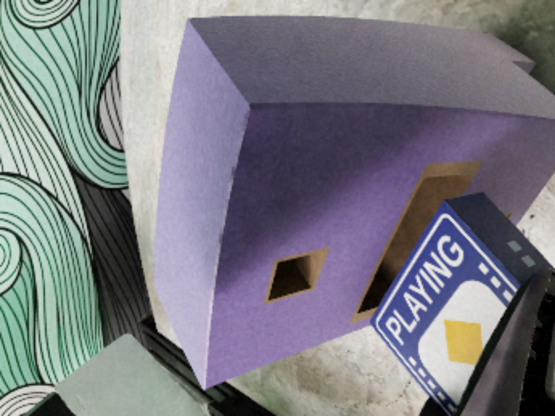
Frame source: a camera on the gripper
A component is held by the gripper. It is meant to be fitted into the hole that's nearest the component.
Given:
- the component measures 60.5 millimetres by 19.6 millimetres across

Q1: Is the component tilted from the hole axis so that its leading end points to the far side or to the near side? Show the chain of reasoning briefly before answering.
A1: If it were straight, the component would be seen about 65° from end-on
It's seen about 70° from end-on
Its tail end leans 70 - 65 = 5° to the far side, so its leading end points to the near side
So: Near side
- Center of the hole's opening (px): (409, 247)
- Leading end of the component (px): (420, 260)
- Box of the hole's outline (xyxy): [356, 174, 472, 314]
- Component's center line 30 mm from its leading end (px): (478, 327)
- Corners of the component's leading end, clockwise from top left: (442, 198), (483, 190), (404, 305), (367, 322)
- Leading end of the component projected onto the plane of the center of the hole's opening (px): (407, 245)
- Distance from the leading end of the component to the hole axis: 2.5 mm
